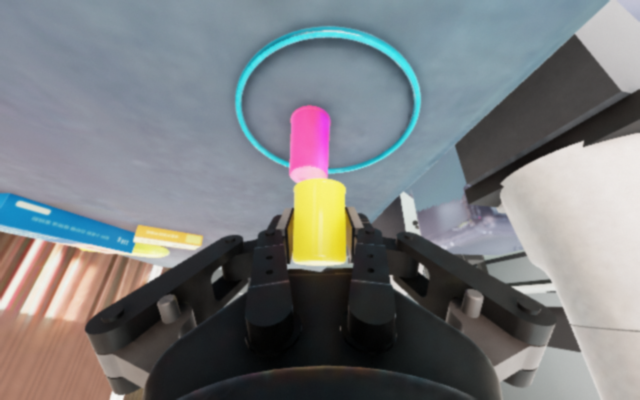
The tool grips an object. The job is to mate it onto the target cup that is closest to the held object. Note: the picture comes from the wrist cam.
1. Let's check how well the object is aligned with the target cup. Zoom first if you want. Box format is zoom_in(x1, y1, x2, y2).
zoom_in(230, 130, 400, 300)
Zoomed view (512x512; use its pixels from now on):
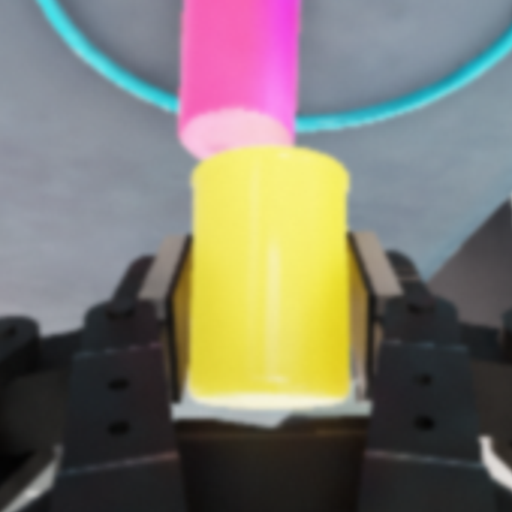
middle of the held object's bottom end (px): (270, 180)
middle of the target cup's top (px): (236, 142)
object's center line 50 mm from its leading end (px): (269, 395)
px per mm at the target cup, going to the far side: 2.1
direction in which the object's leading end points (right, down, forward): [0.00, -0.93, 0.36]
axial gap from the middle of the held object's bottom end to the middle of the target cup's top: 9.4 mm
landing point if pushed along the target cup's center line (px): (270, 146)
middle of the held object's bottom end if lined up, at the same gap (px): (235, 176)
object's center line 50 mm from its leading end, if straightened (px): (267, 393)

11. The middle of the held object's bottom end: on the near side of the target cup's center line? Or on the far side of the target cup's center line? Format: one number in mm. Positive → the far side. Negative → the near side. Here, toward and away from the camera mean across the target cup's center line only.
1.3

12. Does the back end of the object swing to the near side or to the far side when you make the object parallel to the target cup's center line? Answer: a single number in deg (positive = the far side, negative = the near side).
-4

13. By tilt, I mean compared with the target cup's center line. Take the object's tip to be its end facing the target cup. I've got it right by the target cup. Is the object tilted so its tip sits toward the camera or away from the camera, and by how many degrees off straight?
Tip toward the camera, 4°
